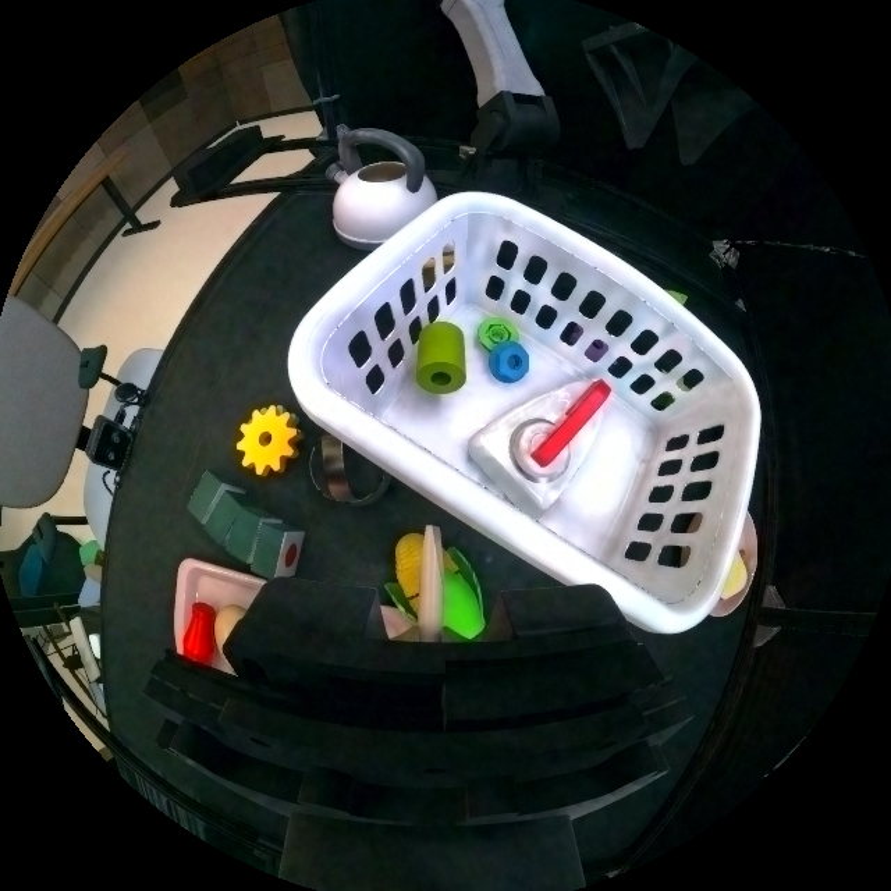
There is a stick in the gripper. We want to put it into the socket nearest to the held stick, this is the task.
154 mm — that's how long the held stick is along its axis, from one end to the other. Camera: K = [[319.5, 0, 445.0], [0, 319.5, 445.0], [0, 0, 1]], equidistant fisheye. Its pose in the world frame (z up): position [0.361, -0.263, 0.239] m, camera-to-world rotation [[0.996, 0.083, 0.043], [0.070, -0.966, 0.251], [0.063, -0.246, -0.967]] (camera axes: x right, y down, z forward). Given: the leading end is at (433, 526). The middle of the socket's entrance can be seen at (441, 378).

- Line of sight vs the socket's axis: 49°
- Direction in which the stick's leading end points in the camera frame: [0.02, -0.95, 0.31]
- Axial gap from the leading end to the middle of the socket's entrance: 96 mm
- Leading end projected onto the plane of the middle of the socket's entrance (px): (436, 376)
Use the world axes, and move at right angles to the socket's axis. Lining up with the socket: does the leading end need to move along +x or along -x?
+x
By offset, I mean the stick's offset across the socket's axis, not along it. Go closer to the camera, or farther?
Farther.
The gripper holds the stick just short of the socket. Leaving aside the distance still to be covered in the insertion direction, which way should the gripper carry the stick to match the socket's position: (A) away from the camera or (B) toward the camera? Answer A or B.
A
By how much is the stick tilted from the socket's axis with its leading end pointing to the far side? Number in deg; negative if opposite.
-11
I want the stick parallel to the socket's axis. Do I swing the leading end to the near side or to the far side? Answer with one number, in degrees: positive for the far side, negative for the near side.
11
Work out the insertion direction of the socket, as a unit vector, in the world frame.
[-0.05, 0.97, -0.25]
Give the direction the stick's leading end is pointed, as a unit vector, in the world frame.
[-0.04, 1.00, -0.07]
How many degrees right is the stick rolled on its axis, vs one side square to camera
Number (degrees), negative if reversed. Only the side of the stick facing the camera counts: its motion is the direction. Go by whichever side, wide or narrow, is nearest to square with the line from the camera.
-18
